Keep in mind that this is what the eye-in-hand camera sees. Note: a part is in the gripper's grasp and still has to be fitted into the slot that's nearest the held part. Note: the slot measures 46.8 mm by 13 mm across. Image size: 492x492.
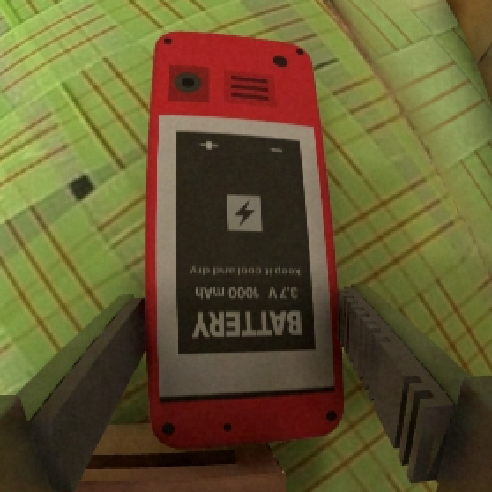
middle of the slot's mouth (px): [140, 460]
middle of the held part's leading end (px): [248, 440]
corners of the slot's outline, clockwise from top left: [41, 468], [60, 455], [235, 449], [238, 463]
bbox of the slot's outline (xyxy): [41, 449, 238, 468]
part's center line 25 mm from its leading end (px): [243, 335]
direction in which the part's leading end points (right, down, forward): [0.04, 1.00, -0.06]
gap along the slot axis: 3.6 mm
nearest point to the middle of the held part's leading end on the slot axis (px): [139, 446]
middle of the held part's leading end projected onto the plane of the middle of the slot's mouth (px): [249, 455]
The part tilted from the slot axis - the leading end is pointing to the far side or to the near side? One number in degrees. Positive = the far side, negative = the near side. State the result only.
-3
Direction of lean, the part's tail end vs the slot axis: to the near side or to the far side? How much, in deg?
3 deg to the far side
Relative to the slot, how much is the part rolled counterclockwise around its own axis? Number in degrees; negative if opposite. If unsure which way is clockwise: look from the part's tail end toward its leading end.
9
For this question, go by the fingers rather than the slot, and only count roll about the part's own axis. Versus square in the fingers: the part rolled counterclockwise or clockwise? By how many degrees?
14 deg counterclockwise
